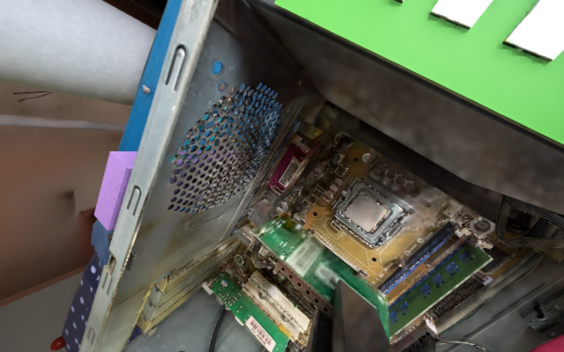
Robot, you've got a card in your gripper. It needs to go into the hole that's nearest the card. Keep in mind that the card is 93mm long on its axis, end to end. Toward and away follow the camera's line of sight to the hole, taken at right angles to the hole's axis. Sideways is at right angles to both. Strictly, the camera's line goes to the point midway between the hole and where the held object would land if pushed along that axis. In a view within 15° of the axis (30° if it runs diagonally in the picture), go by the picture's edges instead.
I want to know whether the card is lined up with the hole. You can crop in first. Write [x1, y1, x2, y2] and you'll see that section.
[140, 62, 430, 352]
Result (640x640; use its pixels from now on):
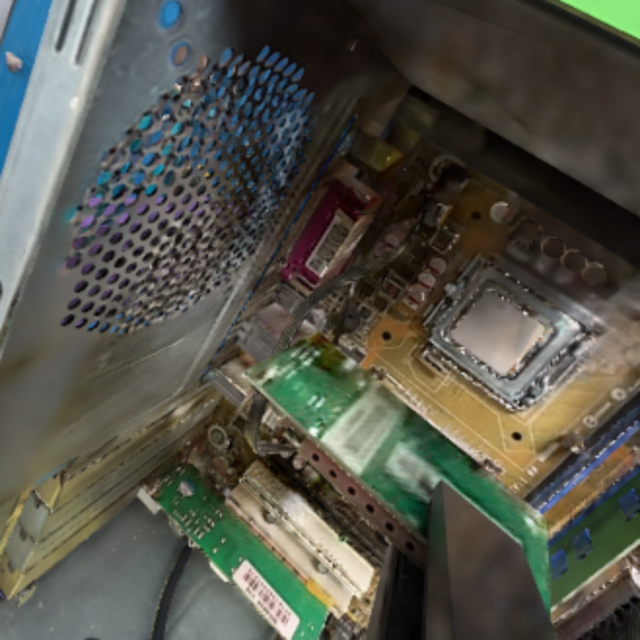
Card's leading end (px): [279, 357]
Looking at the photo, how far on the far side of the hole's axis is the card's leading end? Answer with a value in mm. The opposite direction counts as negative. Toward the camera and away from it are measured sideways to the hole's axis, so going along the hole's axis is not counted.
-2
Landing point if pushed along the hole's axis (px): [155, 251]
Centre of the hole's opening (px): [151, 258]
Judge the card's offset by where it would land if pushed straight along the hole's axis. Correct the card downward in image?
Yes
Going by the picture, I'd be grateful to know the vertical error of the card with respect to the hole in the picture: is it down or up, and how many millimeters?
Up, 3 mm
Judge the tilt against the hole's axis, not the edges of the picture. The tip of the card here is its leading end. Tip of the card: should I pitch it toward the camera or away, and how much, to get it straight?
Toward, 4.2°
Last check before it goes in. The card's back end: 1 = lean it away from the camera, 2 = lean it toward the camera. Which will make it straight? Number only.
1
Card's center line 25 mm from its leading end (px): [337, 408]
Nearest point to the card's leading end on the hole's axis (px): [275, 364]
